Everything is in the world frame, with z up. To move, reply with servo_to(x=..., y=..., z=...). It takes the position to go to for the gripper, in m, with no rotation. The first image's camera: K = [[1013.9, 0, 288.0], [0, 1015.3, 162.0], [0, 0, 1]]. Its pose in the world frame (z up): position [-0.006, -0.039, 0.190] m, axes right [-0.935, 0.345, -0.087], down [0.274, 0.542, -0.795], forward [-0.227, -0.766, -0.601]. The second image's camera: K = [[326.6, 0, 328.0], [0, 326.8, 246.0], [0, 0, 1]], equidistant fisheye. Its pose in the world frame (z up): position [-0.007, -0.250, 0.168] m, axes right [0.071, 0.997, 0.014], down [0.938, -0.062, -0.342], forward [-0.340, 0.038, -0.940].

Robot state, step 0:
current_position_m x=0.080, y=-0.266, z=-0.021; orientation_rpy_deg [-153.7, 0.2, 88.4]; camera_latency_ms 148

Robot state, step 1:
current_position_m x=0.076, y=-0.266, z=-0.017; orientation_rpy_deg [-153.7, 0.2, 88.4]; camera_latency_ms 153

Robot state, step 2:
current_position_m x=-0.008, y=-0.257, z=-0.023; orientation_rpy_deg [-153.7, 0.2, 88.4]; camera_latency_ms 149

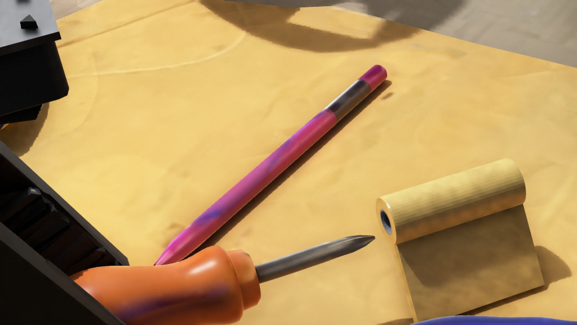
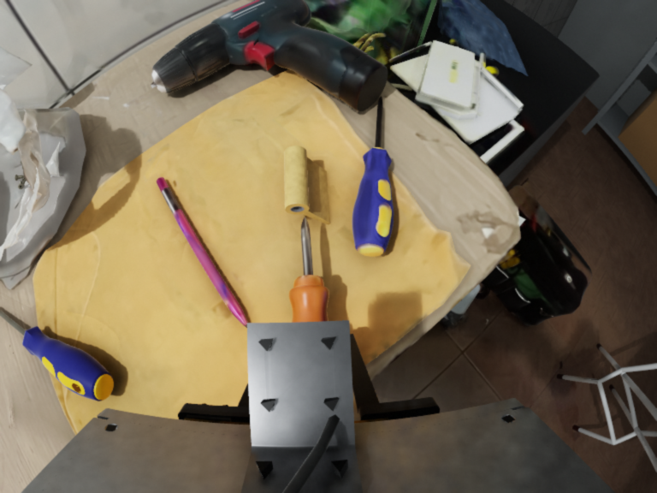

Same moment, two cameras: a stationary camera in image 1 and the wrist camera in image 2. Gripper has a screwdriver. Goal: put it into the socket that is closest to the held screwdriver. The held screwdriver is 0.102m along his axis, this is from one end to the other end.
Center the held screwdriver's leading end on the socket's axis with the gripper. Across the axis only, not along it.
servo_to(x=-0.008, y=-0.262, z=-0.023)
